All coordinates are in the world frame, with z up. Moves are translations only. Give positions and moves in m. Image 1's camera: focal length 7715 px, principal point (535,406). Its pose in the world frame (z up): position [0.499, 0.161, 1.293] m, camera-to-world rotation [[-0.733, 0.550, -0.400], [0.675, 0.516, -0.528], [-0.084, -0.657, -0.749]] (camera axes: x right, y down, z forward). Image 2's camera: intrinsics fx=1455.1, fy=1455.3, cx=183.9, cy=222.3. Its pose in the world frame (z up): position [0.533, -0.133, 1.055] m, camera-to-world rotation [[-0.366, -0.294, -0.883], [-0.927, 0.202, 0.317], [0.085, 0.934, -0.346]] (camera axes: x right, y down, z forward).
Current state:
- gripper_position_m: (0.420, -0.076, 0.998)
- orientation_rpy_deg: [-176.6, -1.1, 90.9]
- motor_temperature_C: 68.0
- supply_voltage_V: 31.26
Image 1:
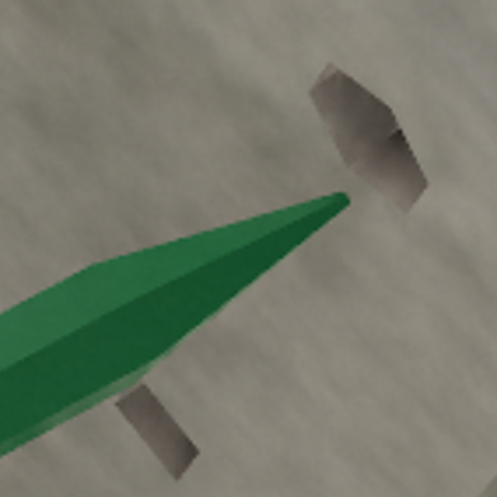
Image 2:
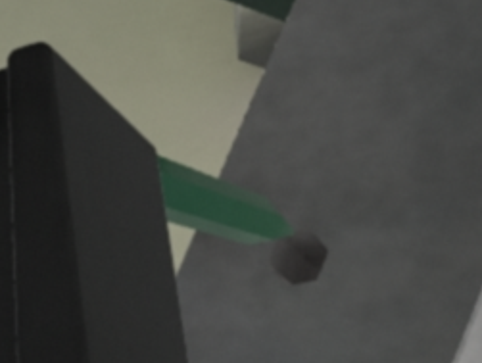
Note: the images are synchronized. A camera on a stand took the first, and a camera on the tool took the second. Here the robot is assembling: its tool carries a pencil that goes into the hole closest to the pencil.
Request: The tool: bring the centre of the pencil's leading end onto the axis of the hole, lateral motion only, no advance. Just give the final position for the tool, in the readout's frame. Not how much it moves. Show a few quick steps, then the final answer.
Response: Now at (0.420, -0.076, 0.998)
Move by (0.000, 0.000, 0.003)
x: 0.420 + 0.000 = 0.420
y: -0.076 + 0.000 = -0.076
z: 0.998 + 0.003 = 1.001
Answer: (0.420, -0.076, 1.001)
